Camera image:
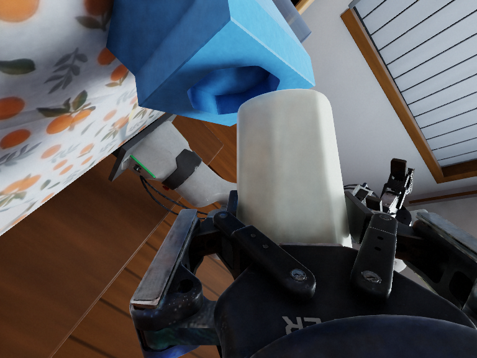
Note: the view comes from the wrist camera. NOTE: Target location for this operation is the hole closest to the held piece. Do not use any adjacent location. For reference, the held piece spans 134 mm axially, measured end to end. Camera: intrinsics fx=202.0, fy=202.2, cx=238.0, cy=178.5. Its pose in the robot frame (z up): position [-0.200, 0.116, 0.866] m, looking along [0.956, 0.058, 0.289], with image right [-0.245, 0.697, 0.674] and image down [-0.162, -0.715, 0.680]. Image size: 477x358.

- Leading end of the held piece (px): (280, 105)
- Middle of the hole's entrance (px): (233, 95)
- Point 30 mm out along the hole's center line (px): (239, 132)
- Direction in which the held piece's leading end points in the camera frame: [-0.07, -1.00, -0.02]
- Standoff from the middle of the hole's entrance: 16.2 mm
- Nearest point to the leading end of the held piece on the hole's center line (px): (236, 114)
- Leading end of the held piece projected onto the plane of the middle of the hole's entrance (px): (276, 85)

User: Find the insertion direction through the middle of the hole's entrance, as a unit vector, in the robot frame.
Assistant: [0.27, 0.60, -0.75]

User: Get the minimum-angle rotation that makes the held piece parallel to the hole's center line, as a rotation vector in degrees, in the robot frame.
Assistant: [-3, -4, -5]

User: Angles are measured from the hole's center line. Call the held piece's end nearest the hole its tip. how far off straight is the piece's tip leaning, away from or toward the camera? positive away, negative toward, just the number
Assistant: -5°

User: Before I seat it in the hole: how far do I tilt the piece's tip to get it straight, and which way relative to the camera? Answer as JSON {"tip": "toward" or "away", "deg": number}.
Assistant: {"tip": "away", "deg": 5}

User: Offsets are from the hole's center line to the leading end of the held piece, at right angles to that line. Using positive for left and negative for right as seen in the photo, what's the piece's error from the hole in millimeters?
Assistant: -33.7 mm

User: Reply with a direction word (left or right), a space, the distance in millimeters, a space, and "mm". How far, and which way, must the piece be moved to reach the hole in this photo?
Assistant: left 33.7 mm

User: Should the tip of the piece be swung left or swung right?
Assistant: It should be swung left.

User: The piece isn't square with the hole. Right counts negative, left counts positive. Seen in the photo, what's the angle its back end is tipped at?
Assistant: 6°
